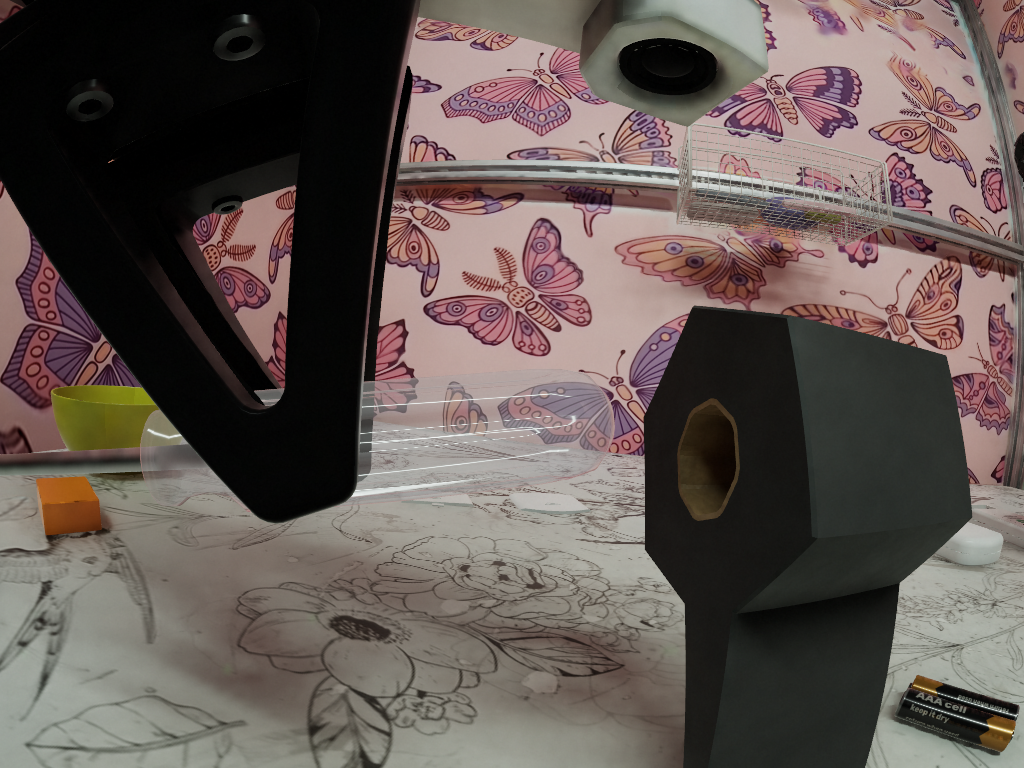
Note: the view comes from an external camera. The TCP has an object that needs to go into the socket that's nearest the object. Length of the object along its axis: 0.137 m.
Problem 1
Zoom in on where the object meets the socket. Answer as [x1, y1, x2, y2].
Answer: [220, 70, 780, 630]
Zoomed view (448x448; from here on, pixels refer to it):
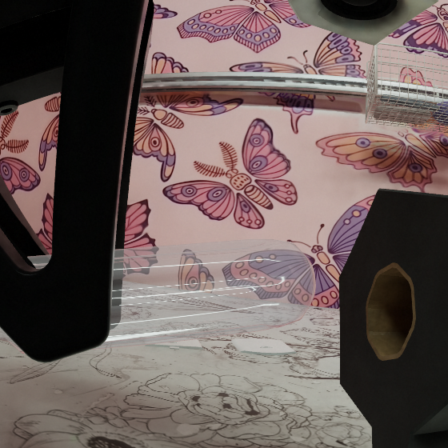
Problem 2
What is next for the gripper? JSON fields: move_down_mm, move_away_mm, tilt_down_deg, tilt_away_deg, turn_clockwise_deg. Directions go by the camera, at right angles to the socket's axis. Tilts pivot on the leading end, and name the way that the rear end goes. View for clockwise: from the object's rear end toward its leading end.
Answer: {"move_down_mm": 5.9, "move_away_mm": -2.3, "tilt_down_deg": -11, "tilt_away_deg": 5, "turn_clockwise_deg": 0}
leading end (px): x=309, y=279
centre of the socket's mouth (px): x=388, y=312
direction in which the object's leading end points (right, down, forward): [0.97, -0.08, 0.24]
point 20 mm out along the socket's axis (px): x=303, y=307
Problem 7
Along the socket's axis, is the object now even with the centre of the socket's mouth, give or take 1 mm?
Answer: no
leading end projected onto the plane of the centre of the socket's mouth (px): x=385, y=285
